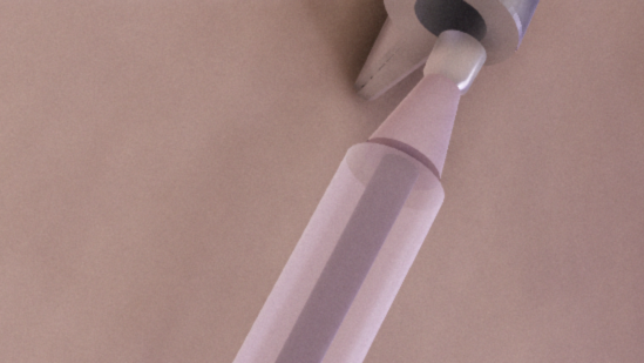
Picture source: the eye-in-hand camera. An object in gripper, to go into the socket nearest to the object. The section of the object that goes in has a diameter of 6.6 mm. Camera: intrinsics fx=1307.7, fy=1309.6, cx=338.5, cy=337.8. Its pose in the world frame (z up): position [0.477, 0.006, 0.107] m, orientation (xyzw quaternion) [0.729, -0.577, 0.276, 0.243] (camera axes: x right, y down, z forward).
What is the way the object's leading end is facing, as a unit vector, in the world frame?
[0.93, -0.36, 0.01]
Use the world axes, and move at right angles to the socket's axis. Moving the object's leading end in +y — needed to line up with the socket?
Yes
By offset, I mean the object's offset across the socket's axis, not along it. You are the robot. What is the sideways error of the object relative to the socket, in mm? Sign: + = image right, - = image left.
+2.2 mm
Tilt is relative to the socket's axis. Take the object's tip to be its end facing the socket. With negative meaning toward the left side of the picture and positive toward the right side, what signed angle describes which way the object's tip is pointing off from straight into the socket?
+2°
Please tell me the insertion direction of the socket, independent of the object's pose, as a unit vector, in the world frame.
[0.95, -0.31, 0.00]
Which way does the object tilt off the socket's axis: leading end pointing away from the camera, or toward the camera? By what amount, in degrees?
1° away
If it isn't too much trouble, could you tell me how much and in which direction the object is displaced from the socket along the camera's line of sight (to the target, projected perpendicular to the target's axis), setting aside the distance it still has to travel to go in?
2.1 mm away from the camera
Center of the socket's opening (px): [450, 19]
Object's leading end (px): [462, 48]
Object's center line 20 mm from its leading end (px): [377, 210]
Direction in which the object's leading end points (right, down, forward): [0.43, -0.83, 0.35]
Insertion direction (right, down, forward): [0.39, -0.86, 0.33]
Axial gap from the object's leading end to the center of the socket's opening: 1.1 mm
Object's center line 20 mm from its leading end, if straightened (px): [384, 216]
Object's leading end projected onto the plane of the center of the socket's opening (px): [465, 39]
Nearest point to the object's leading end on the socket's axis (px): [446, 27]
